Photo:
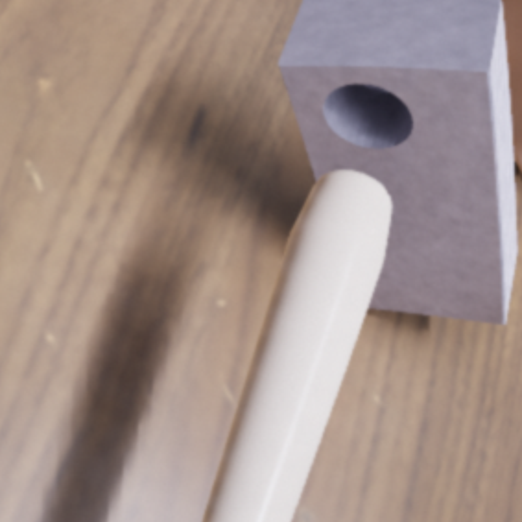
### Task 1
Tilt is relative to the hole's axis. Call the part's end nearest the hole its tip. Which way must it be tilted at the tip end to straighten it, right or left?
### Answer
left

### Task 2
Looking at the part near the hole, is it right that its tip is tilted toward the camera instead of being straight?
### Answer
Yes

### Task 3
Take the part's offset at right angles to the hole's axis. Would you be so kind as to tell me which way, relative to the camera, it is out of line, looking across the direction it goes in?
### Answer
Toward the camera

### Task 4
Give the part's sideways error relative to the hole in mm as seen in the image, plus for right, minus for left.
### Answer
+1.6 mm

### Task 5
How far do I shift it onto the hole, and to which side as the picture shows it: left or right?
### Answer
1.6 mm to the left

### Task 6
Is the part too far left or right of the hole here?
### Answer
right
